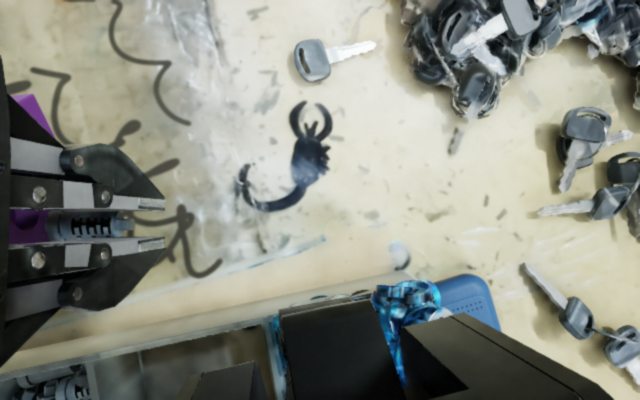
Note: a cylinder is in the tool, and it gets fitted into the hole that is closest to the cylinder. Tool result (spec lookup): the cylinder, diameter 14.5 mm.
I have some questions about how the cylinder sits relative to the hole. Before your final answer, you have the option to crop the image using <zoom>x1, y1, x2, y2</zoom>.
<zoom>0, 130, 200, 330</zoom>
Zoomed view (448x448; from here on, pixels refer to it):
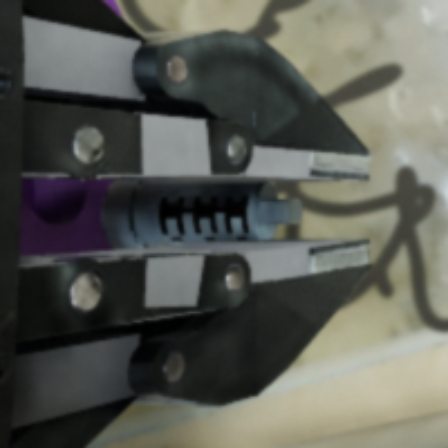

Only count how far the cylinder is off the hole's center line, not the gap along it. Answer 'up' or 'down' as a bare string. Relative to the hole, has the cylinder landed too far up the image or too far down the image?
down

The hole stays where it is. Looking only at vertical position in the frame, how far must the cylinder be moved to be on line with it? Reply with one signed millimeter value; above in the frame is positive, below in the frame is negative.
+7.7 mm

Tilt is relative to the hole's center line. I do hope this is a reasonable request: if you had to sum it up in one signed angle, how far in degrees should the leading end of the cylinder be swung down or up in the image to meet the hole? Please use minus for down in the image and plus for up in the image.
-6.9°

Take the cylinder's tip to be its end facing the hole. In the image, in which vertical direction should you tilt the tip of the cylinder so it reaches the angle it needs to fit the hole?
Down

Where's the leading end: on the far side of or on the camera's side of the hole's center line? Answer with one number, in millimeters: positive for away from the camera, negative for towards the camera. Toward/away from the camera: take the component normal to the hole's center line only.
-7.5

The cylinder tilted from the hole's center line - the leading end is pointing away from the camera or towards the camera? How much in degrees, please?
Towards, 5.0°

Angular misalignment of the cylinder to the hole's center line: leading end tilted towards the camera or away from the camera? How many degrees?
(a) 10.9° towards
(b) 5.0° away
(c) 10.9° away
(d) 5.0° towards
d
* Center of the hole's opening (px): [55, 182]
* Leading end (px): [122, 213]
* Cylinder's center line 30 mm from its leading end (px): [289, 211]
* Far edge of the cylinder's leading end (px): [142, 209]
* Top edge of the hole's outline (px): [49, 138]
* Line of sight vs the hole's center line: 55.1°
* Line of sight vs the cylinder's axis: 63.3°
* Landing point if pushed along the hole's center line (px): [32, 224]
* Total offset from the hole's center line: 10.7 mm
